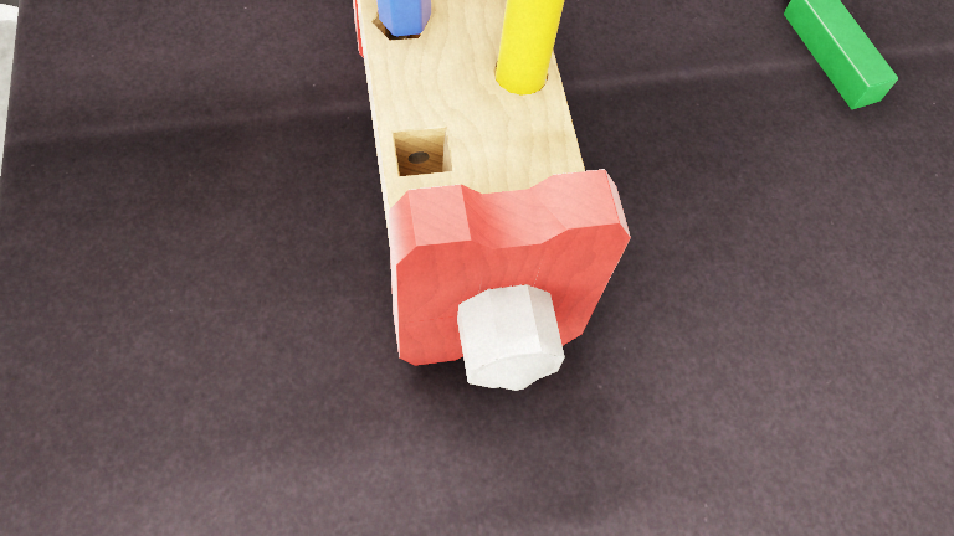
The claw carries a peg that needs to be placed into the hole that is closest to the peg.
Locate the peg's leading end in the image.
(405, 15)

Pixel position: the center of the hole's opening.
(400, 19)

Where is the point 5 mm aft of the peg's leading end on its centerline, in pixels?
(404, 6)

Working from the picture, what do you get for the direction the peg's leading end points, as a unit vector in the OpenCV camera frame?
[-0.04, 0.26, 0.96]

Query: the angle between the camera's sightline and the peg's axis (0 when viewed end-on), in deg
32

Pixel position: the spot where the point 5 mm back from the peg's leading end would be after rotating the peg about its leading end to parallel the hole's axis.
(405, 4)

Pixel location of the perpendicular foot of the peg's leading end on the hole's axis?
(400, 14)

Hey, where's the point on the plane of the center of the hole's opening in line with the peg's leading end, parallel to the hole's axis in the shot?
(405, 20)

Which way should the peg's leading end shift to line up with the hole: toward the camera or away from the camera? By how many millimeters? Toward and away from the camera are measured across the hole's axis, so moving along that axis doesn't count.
0 mm

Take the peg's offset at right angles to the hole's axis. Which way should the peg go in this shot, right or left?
It should go left.

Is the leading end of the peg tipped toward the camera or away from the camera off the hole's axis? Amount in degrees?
11° away
